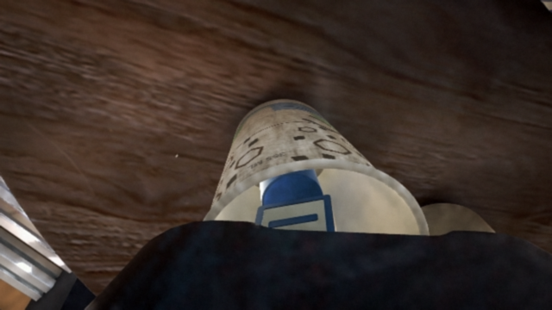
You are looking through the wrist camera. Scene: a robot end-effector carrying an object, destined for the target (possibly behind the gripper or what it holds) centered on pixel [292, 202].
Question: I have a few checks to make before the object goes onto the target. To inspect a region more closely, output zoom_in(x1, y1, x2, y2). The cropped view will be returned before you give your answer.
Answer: zoom_in(200, 150, 360, 310)
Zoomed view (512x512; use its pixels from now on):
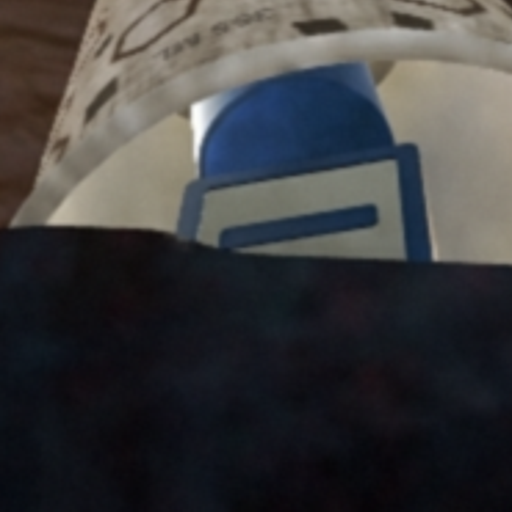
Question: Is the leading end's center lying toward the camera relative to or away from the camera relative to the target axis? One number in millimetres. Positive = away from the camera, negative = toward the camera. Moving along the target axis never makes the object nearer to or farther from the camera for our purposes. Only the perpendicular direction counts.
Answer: -1.8
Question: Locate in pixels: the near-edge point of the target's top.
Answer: (277, 82)
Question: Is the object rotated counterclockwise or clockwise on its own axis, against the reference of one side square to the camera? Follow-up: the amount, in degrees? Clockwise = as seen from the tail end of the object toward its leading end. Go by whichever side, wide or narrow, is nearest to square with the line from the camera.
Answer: Counterclockwise, 7.2°
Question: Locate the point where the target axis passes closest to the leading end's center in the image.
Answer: (320, 271)
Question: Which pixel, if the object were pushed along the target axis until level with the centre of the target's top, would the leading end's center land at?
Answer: (298, 158)
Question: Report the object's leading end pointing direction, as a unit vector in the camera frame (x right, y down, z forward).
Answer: [0.02, -0.44, 0.90]
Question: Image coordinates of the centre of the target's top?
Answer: (297, 169)
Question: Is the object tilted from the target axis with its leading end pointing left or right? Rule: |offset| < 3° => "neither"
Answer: Right
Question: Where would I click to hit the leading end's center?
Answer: (321, 259)
